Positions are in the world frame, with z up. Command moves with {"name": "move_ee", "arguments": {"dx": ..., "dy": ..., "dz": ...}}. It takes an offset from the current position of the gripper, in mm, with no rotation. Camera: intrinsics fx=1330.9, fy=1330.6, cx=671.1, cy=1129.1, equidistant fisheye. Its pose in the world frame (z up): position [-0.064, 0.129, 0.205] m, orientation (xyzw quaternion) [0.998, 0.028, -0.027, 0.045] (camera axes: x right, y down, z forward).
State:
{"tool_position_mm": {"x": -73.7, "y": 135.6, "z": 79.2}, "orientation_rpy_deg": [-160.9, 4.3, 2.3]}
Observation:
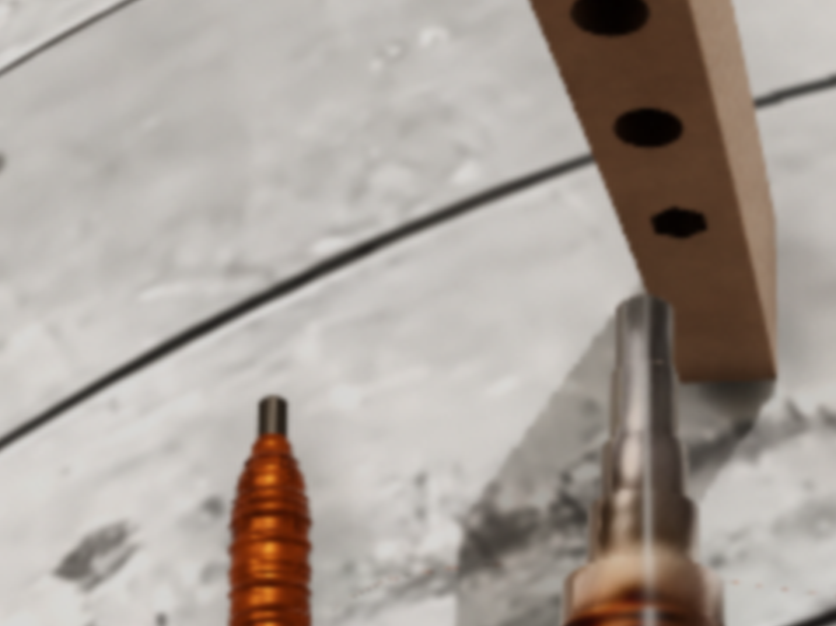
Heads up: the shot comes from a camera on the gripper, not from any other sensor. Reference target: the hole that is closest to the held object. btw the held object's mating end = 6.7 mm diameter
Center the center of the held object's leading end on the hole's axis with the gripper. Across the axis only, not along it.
{"name": "move_ee", "arguments": {"dx": -0.3, "dy": 0.0, "dz": -2.6}}
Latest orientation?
[-160.9, 4.3, 2.3]
